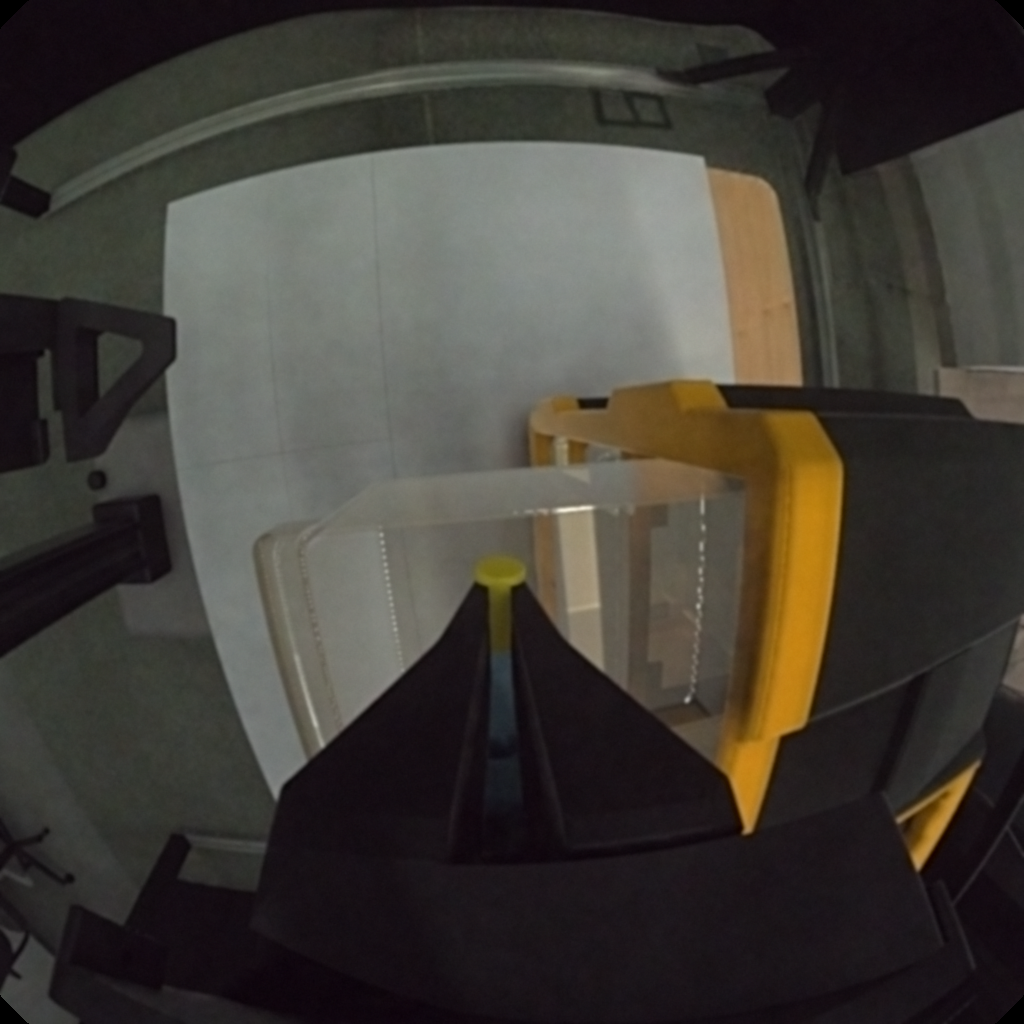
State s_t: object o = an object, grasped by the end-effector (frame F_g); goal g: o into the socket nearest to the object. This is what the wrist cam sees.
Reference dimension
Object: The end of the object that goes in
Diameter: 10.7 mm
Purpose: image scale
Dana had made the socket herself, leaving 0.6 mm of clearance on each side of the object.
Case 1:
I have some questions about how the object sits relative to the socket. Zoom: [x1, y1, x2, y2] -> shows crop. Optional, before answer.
[340, 500, 670, 830]
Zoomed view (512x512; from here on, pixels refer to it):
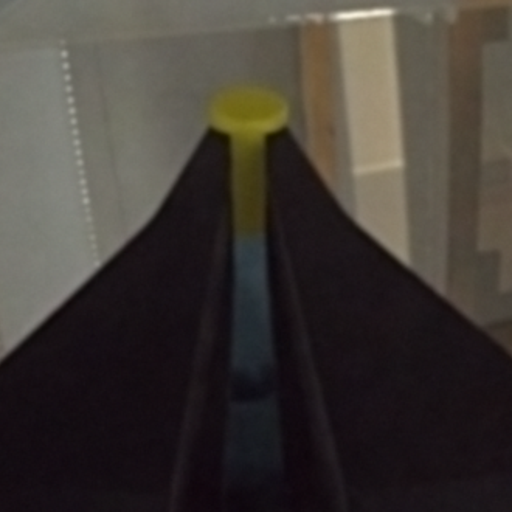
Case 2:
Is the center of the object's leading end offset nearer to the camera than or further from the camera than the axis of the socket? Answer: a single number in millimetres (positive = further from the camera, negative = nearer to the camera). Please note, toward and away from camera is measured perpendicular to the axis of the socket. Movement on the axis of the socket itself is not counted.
+9
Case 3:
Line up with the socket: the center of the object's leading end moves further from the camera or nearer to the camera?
nearer
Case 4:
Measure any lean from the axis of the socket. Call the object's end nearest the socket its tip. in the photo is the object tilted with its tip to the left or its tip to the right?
left
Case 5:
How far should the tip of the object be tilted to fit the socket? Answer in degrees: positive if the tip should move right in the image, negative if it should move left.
+3.7°
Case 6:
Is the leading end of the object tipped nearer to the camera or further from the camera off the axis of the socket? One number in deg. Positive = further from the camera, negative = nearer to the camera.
+10.2
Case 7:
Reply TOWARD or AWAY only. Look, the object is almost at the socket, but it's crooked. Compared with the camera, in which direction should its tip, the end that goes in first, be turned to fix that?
TOWARD
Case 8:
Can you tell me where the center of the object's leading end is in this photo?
(244, 232)
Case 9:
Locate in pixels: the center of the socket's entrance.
(245, 380)
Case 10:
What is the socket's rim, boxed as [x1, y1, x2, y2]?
[209, 359, 280, 403]
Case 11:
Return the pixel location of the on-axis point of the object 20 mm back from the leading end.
(247, 127)
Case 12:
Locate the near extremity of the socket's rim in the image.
(246, 403)
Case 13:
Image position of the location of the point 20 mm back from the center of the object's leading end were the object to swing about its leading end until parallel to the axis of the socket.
(238, 117)
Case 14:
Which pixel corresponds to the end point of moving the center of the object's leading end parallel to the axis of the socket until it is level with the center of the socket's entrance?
(252, 350)
